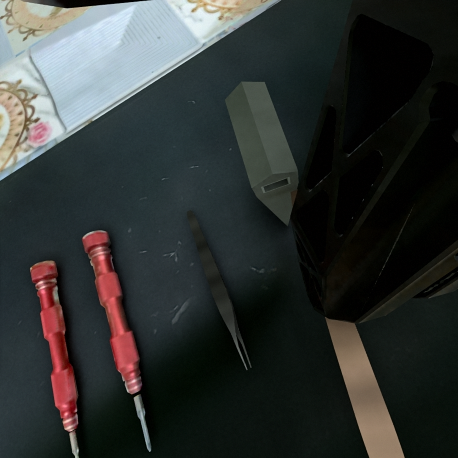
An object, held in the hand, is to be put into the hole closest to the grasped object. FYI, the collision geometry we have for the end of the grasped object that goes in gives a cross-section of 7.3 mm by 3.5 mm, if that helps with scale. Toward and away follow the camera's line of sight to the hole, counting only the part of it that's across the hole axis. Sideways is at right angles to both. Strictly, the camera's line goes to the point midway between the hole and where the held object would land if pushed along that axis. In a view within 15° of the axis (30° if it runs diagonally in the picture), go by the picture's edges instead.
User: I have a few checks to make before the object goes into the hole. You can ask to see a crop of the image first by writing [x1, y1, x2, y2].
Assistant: [250, 140, 350, 240]
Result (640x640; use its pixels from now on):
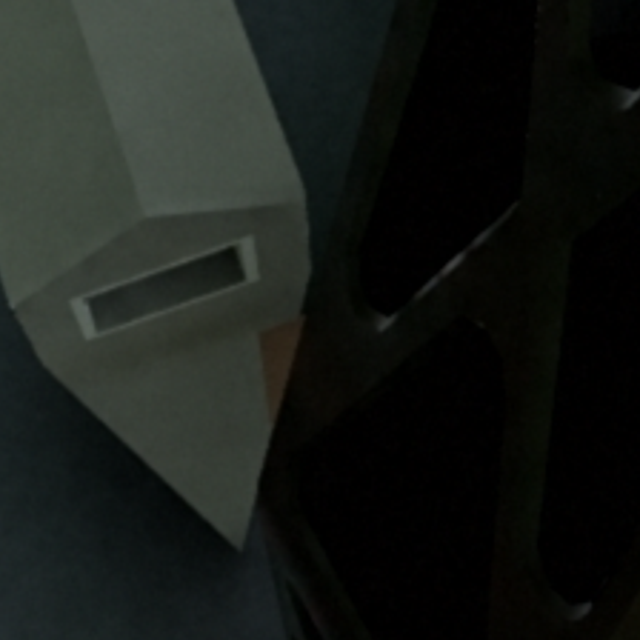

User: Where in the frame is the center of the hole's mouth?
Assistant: (166, 289)

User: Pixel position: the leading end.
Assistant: (287, 329)

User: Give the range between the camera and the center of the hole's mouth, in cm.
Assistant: 9.5 cm

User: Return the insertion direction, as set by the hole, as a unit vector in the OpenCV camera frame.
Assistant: [-0.24, -0.92, 0.31]

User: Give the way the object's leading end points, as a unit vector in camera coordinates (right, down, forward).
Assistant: [-0.23, -0.93, 0.30]

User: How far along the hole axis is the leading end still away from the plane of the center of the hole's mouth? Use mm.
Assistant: 2 mm

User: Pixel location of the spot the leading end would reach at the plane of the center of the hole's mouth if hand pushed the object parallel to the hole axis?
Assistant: (278, 305)

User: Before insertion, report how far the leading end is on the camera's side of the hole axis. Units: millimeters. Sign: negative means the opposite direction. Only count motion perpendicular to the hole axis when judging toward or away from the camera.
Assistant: -8

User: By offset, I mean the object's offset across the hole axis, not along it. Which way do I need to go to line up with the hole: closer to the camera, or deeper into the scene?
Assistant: Closer to the camera.

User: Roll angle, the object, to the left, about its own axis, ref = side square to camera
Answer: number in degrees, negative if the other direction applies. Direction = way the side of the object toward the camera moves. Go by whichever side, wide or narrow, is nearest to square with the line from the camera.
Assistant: 2

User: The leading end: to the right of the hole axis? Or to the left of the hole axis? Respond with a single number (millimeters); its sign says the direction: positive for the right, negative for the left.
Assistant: 6

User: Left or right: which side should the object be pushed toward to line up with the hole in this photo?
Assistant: left

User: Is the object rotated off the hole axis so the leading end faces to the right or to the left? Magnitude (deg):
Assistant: 1 deg right

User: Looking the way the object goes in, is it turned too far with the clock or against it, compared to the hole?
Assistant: Against it

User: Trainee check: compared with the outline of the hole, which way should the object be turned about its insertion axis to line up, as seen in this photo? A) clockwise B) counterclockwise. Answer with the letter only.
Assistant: A

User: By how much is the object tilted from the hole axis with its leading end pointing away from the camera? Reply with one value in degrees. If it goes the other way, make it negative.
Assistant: 0
